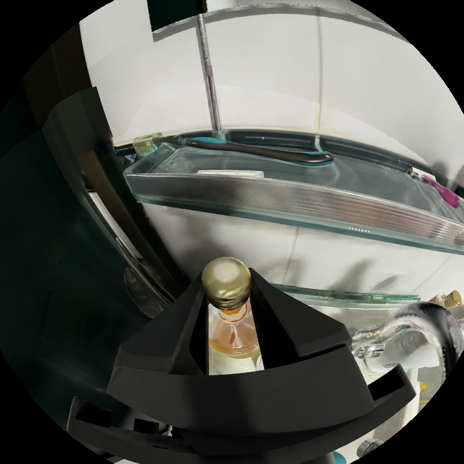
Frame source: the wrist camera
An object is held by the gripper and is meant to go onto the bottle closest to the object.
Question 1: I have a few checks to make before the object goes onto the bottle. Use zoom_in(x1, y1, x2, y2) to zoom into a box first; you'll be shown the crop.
zoom_in(180, 250, 280, 350)
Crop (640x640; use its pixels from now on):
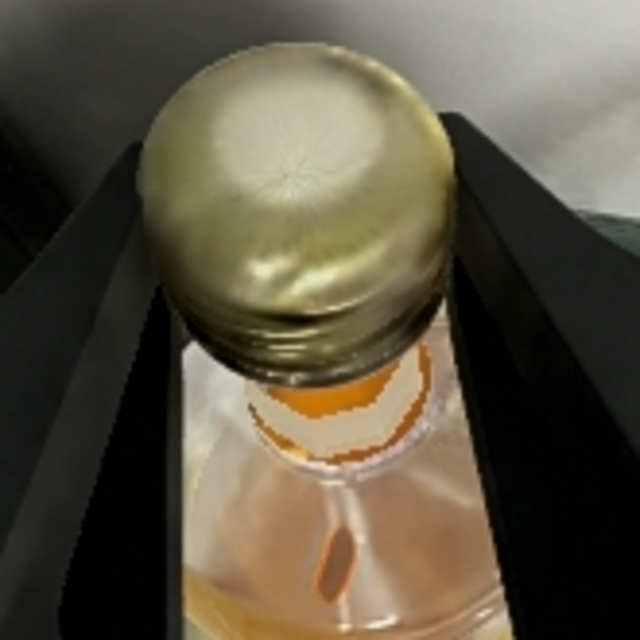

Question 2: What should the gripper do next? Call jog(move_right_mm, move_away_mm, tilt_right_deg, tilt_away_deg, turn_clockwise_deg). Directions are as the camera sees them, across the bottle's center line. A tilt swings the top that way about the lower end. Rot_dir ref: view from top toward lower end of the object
jog(-1.2, 2.6, -4, 4, 0)

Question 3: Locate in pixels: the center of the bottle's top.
[324, 340]

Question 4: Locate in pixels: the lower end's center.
[307, 253]

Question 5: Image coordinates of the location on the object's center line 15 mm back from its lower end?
[301, 192]

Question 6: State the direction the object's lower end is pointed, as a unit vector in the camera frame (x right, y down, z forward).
[0.01, 0.64, 0.77]

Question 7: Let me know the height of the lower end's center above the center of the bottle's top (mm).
32 mm

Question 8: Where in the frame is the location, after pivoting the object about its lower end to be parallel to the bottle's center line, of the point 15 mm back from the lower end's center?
[286, 185]

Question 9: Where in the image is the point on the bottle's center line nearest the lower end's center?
[288, 234]

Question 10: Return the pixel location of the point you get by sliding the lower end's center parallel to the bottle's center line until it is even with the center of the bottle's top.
[340, 356]

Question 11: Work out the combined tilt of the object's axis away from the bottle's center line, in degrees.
6.0°
